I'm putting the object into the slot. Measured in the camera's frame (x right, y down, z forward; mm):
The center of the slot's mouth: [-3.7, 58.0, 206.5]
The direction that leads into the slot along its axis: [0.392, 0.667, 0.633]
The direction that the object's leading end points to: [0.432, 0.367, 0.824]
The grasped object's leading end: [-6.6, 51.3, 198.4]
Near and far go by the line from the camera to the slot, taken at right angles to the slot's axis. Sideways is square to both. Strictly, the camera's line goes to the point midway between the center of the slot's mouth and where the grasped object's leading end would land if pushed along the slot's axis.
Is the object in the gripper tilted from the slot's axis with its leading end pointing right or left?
Right

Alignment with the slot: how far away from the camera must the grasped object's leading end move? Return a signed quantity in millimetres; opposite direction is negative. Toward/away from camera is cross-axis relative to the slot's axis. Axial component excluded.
1.9

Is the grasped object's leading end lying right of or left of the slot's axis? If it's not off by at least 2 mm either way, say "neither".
neither

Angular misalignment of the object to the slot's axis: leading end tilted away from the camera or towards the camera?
Away
